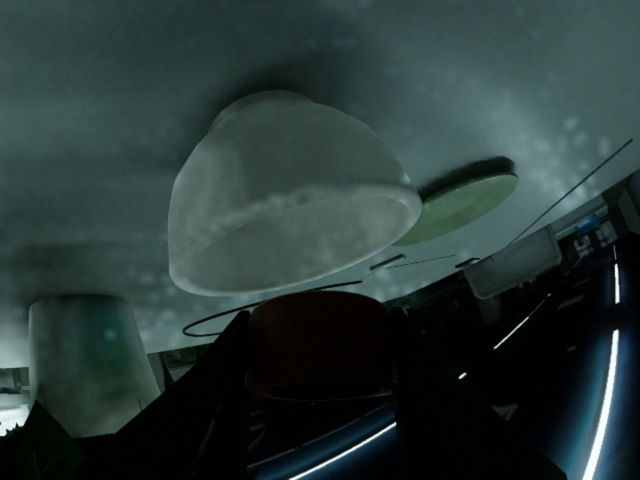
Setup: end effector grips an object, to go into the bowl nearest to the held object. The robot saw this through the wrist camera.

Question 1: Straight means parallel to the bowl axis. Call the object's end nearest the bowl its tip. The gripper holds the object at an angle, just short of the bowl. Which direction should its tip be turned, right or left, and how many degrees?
Left, 15 degrees
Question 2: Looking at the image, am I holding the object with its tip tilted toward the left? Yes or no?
No
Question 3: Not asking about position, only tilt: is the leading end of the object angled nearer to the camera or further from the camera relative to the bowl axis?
further
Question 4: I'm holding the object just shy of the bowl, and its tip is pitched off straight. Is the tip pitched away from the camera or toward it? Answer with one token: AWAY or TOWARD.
AWAY
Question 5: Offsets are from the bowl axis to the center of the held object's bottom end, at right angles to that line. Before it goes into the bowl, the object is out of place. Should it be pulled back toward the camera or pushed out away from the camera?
Pushed out
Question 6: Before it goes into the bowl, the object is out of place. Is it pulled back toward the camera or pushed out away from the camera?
Pulled back
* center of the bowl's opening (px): (301, 257)
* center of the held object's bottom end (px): (319, 319)
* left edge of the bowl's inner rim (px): (196, 289)
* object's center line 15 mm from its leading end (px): (320, 360)
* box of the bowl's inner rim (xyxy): [186, 197, 410, 294]
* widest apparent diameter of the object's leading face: 139 px
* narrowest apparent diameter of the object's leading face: 52 px
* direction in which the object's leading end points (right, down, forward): [-0.02, -0.81, 0.59]
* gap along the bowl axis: 24.4 mm
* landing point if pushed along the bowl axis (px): (300, 254)
